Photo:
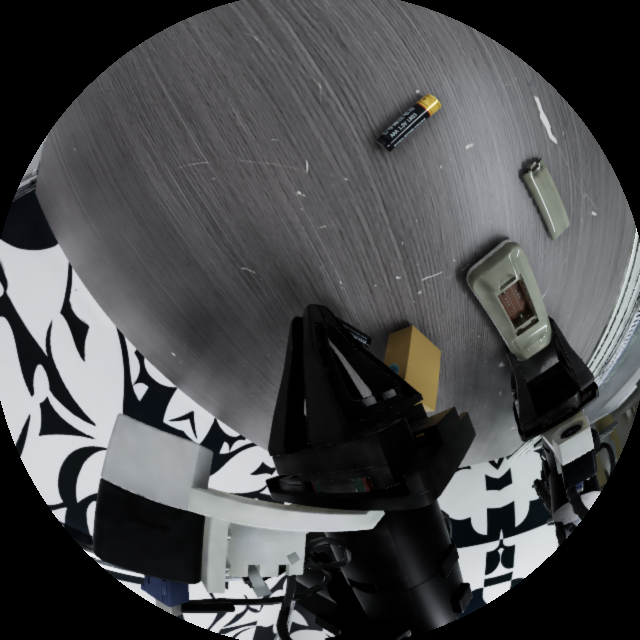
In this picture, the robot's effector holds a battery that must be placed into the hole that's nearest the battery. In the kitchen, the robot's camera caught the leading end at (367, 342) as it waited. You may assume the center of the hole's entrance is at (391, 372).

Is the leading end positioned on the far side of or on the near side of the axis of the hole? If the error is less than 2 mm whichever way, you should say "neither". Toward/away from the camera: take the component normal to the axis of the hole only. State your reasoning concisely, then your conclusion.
Leading end at (367, 342), hole at (391, 372)
Gap along the axis ≈ 26.7 mm
Pushed straight in, it lands at (390, 359)
Its miss has a component of 7.9 px to the far side
Scale that way ≈ 0.82 px/mm
Offset = 7.9 / 0.82 = 9.6 mm
=> far side

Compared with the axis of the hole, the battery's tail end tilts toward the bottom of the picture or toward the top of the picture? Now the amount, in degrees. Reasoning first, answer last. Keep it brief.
Leading end at (367, 342)
10 mm back along its center line: (357, 336)
If it were straight, that would be at (357, 335)
The difference has a component of 1.1 px toward the bottom of the picture
At about 1.43 px/mm, that's 1.1 / 1.43 = 0.8 mm
Its tail end leans asin(0.8 / 10) = 5° that way, so its leading end points toward the top of the picture
=> down, 5°

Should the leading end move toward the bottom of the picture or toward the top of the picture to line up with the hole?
down

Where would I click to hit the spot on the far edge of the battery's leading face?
(363, 340)

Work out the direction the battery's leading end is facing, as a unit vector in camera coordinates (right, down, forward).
[0.80, 0.45, 0.40]

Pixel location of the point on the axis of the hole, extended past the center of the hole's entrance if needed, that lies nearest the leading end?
(366, 356)

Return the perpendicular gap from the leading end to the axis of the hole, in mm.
12.4 mm
